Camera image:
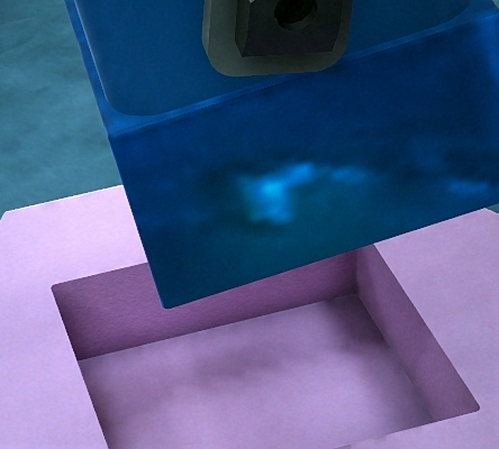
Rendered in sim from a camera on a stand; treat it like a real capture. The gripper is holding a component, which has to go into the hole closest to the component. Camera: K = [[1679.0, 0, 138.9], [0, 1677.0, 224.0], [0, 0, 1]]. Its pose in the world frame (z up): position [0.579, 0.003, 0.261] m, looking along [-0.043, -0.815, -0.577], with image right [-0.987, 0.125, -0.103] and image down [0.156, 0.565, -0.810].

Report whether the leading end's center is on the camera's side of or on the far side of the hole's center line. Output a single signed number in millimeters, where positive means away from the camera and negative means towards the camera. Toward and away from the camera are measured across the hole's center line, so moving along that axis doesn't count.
-4
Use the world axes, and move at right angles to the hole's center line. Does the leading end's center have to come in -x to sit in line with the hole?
No
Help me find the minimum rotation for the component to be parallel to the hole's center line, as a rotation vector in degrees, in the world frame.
[2, -8, 0]
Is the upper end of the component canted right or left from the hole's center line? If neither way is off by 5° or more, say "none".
Left
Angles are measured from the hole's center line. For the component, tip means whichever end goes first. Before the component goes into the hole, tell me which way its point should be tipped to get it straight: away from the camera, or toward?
Toward
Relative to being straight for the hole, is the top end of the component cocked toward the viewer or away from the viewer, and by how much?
Toward the viewer, 4°
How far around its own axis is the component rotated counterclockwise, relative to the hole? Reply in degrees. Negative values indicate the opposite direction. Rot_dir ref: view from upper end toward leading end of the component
-4
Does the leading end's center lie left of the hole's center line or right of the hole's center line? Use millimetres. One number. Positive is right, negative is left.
11
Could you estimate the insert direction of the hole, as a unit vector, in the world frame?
[0.00, 0.00, -1.00]
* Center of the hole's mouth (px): (251, 343)
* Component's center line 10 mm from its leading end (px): (285, 106)
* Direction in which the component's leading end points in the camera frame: [0.24, 0.75, 0.61]
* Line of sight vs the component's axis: 53°
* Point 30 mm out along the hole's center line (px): (241, 225)
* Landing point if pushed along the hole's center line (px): (308, 353)
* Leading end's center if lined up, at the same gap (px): (234, 141)
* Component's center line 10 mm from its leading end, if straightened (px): (293, 103)
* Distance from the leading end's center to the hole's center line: 12 mm
